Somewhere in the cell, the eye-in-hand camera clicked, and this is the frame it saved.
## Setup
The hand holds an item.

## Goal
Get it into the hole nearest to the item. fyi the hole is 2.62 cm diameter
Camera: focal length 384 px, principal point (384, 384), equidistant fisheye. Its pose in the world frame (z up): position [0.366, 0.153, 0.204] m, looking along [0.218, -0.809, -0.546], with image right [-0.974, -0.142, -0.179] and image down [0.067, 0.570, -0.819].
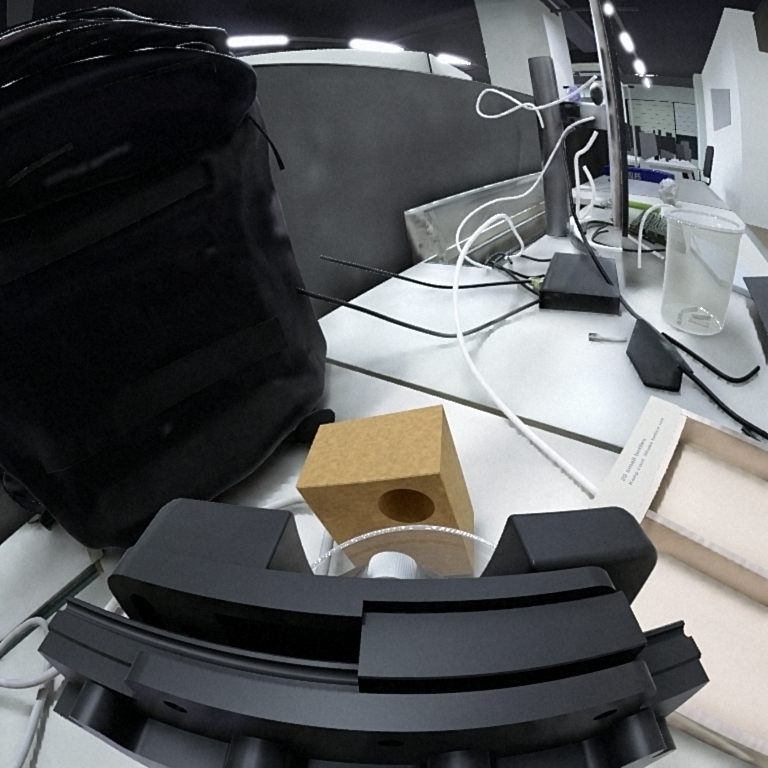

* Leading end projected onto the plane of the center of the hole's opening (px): (399, 522)
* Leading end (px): (393, 564)
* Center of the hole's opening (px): (406, 506)
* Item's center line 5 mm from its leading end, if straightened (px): (391, 573)

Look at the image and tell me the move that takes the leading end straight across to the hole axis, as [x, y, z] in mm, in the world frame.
[-5.0, 0.0, 12.6]
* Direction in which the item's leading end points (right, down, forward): [0.12, -0.48, 0.87]
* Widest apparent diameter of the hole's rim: 57 px
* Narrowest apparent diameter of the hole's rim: 34 px
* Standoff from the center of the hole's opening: 23.4 mm

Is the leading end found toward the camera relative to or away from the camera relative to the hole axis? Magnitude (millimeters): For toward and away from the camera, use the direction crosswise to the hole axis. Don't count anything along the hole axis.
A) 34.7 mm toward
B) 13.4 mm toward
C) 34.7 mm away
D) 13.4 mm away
D

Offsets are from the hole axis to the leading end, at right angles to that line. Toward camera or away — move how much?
13.4 mm toward the camera.

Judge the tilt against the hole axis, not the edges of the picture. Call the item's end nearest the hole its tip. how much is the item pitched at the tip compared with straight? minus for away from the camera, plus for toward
-6°

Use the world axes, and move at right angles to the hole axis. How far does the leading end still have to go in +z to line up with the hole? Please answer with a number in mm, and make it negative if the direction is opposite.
12.6

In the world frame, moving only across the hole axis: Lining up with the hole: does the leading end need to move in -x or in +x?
-x
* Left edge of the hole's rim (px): (377, 503)
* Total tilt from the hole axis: 6°
